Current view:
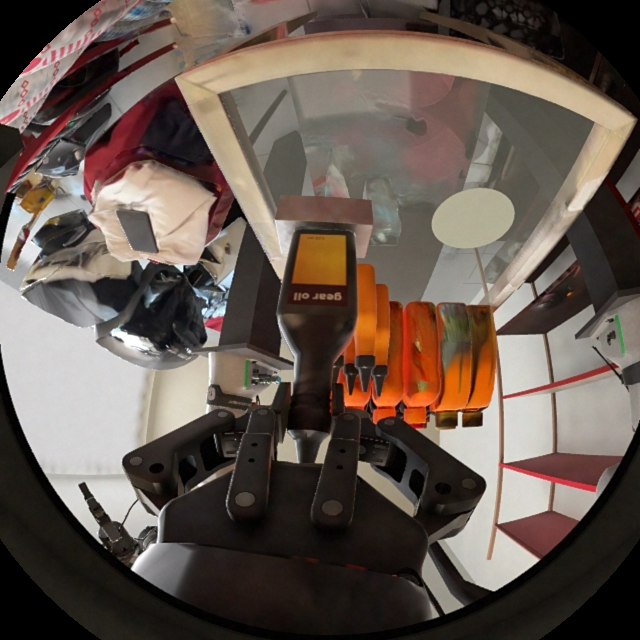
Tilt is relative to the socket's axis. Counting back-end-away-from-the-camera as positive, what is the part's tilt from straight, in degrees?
-13 degrees

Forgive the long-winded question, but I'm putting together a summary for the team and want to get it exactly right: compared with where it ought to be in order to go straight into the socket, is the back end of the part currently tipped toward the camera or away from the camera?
Toward
